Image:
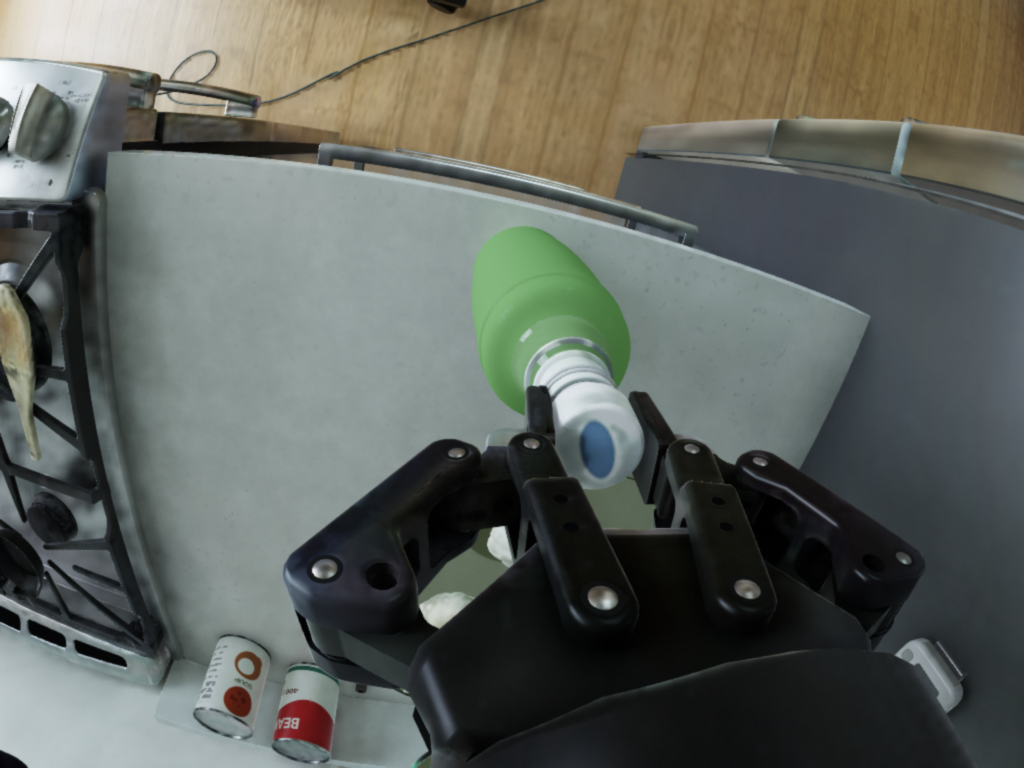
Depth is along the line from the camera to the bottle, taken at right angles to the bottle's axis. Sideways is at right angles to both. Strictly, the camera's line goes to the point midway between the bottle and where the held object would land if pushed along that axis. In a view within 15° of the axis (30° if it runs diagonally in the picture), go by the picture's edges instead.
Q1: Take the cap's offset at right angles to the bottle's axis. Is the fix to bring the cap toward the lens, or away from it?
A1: Toward the lens, 3.1 mm.
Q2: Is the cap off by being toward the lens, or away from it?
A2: Away from the lens, 3.1 mm.
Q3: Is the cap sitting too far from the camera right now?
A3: Yes
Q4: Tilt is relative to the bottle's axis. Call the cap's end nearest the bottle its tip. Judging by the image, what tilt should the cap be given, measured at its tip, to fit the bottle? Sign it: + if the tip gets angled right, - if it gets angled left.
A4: -3.0°
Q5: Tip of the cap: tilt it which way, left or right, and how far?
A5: 3.0° to the left
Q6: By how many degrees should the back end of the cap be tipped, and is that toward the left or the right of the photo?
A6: 3.0°, toward the right.
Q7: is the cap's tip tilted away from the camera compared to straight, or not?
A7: yes
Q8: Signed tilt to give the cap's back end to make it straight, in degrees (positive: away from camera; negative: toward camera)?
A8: +4.9°
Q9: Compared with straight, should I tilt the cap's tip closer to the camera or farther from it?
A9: Closer to the camera.
